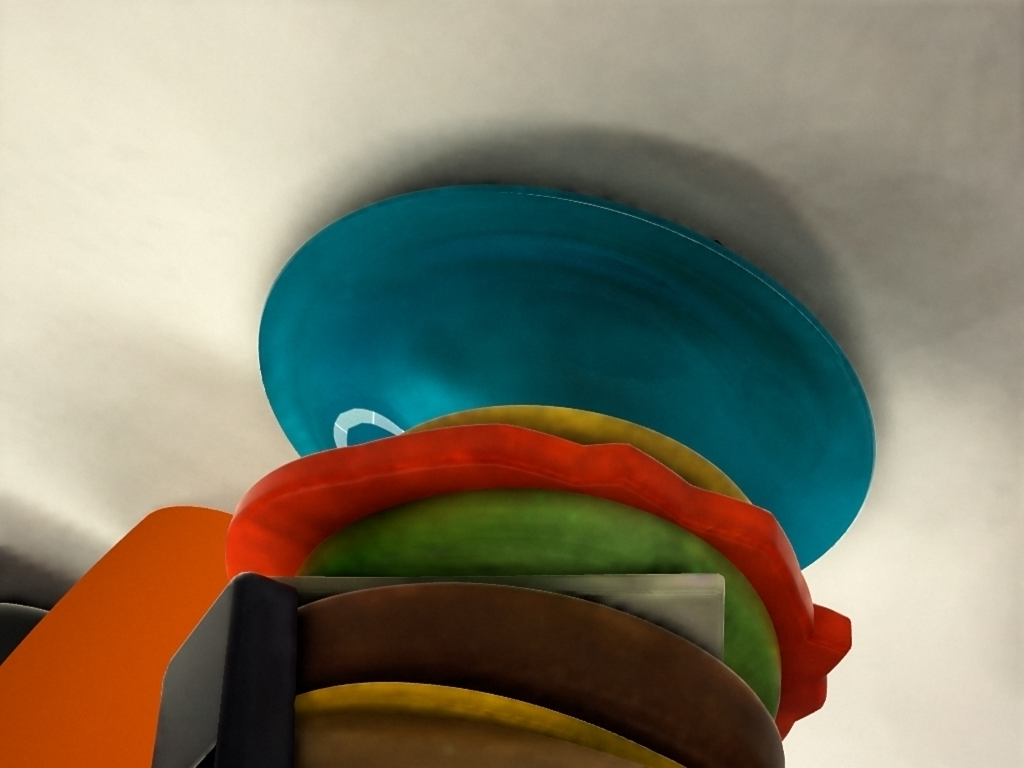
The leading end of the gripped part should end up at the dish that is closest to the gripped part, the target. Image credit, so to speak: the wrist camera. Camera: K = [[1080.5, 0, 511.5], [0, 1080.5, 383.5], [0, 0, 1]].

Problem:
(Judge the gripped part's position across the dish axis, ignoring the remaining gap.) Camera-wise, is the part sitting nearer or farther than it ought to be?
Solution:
nearer
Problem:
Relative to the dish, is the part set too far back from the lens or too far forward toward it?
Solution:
Too far forward toward the lens, 5.4 mm.
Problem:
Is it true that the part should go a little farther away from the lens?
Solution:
Yes
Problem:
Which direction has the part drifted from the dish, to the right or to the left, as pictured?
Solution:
It has drifted to the right.
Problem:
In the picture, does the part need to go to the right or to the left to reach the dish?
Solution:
It needs to go to the left.
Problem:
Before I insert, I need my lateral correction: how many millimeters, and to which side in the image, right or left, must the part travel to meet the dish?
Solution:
4.7 mm, left
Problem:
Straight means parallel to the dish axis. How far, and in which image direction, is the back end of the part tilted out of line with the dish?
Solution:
5° to the right
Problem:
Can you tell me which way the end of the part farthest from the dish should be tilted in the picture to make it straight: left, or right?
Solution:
Left
